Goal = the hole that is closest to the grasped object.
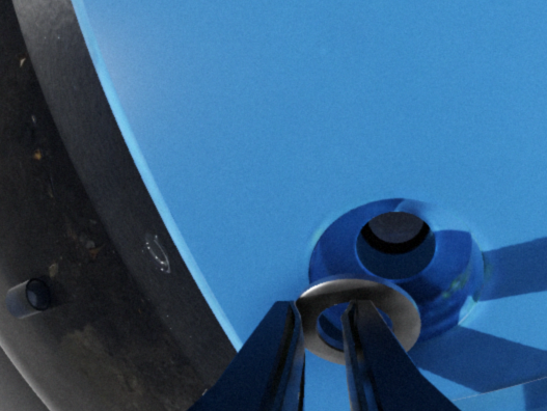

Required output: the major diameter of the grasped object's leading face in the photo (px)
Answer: 129 px
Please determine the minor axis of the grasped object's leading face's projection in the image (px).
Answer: 87 px
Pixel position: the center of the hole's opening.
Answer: (397, 281)
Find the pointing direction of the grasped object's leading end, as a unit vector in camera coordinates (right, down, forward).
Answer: [0.12, -0.55, 0.82]
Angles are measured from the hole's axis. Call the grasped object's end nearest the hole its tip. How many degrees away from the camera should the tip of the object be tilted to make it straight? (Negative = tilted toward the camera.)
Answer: 8°
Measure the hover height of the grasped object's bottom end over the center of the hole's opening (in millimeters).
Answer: 3.5 mm
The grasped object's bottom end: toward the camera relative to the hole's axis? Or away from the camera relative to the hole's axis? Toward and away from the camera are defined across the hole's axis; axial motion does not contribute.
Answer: Away
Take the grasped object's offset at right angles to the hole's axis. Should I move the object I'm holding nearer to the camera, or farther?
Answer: I should move it nearer.
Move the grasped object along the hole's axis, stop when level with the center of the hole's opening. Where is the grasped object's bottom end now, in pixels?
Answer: (356, 311)
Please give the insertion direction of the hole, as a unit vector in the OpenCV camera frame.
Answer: [0.12, -0.44, 0.89]
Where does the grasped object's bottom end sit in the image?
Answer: (355, 321)
